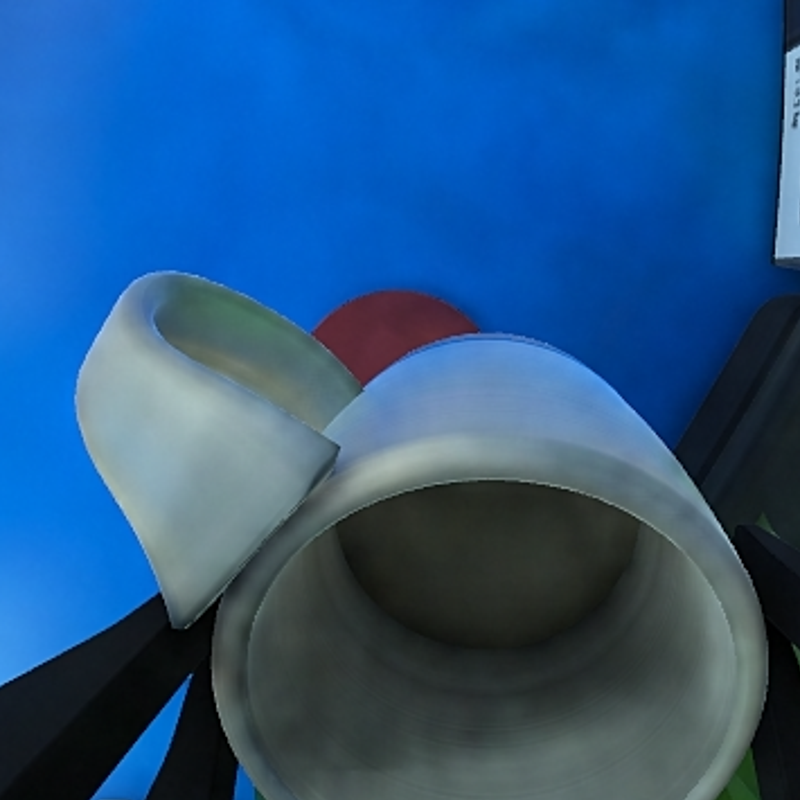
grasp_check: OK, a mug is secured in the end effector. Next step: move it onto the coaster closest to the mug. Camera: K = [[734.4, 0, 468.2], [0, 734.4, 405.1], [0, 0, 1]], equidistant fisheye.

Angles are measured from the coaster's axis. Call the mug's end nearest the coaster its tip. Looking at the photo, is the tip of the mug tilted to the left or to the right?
To the right.
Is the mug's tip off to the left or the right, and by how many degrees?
The right, 6°
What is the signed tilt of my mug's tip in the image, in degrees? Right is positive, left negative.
6°
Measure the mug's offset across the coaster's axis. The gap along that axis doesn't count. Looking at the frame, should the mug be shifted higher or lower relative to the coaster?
Higher
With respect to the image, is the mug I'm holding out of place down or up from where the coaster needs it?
down
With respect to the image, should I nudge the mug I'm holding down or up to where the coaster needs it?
up
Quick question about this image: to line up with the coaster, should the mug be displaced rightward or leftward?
It should be displaced leftward.
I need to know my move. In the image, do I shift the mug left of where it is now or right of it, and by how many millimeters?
Left of it, 22.6 mm
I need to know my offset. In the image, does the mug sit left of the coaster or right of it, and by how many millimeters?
Right of it, 22.6 mm
